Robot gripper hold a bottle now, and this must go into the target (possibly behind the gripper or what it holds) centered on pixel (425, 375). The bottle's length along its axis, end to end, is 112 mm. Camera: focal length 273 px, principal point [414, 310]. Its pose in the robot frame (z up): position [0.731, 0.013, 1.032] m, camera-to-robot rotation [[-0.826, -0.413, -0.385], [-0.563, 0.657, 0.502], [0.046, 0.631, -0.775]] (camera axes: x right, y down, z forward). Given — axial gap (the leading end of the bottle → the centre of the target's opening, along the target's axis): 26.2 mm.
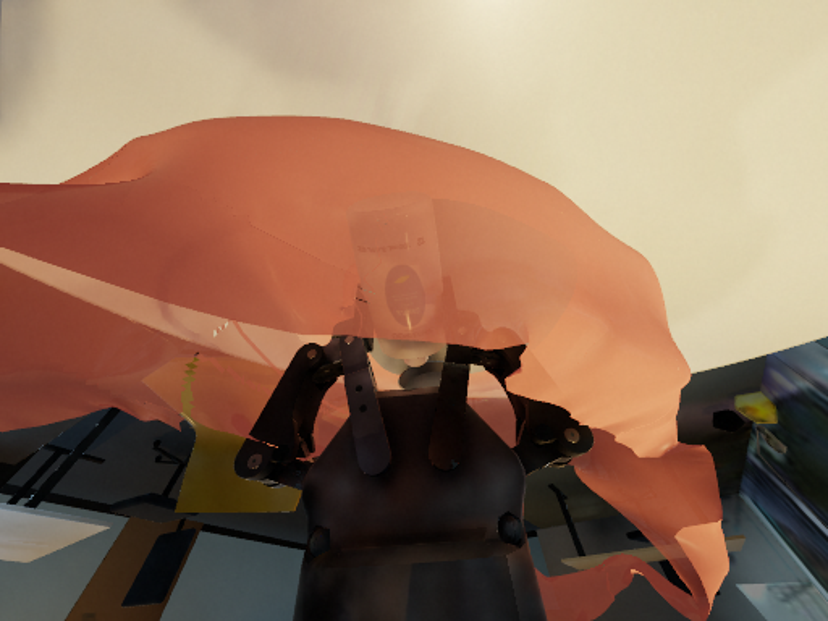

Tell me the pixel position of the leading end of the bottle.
[415, 356]
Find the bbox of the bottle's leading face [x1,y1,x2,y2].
[403, 347, 428, 366]
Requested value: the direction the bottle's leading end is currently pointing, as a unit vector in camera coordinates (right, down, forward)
[0.13, 0.77, 0.63]
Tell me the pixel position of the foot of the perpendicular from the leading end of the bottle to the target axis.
[416, 354]
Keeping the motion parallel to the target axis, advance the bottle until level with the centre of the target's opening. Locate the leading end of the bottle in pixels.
[424, 377]
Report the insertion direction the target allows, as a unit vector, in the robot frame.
[-0.77, 0.64, 0.00]
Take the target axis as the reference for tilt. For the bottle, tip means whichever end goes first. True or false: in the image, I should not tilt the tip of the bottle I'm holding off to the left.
True
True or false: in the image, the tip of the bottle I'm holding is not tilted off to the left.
False
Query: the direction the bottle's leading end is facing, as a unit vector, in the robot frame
[-0.66, 0.75, 0.00]
